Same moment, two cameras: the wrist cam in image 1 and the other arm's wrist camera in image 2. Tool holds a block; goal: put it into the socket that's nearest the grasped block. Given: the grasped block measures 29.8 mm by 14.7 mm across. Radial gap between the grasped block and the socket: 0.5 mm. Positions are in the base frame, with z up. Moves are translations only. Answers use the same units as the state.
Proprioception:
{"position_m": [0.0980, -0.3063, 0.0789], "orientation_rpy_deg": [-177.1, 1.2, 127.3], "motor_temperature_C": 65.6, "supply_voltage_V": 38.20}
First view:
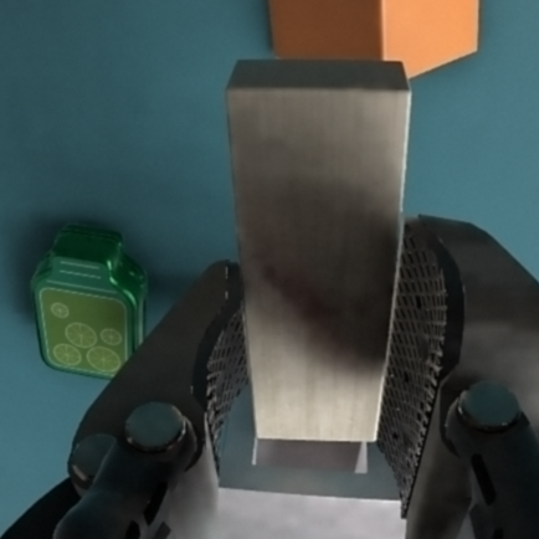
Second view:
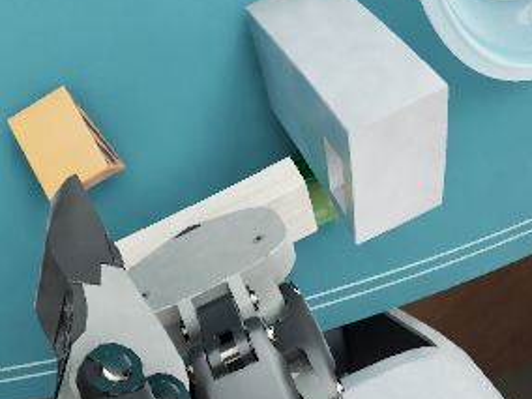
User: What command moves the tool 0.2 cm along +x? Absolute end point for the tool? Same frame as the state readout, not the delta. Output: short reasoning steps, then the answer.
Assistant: Now at [0.0980, -0.3063, 0.0789]
Move by [0.0020, 0.0000, 0.0000]
x: 0.0980 + 0.0020 = 0.1000
y: -0.3063 + 0.0000 = -0.3063
z: 0.0789 + 0.0000 = 0.0789
=> [0.1000, -0.3063, 0.0789]
